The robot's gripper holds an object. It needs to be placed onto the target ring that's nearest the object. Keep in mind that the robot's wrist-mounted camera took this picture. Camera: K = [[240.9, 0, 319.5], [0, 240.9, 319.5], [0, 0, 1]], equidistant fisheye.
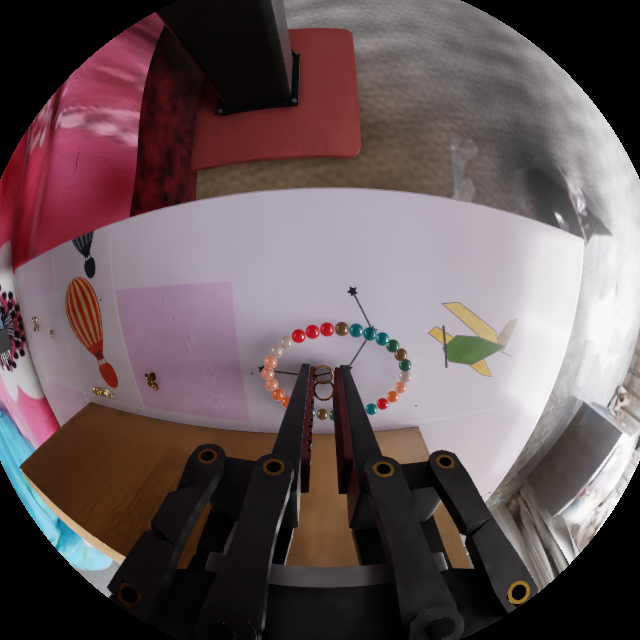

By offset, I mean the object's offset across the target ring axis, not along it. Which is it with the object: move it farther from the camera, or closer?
Move it closer to the camera, 6.5 mm.
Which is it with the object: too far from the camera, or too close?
Too far from the camera, 6.5 mm.
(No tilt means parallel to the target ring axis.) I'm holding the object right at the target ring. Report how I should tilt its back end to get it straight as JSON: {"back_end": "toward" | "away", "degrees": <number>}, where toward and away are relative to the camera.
{"back_end": "away", "degrees": 22}
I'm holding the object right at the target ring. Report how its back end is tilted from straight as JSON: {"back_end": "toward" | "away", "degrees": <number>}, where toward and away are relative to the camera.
{"back_end": "toward", "degrees": 22}
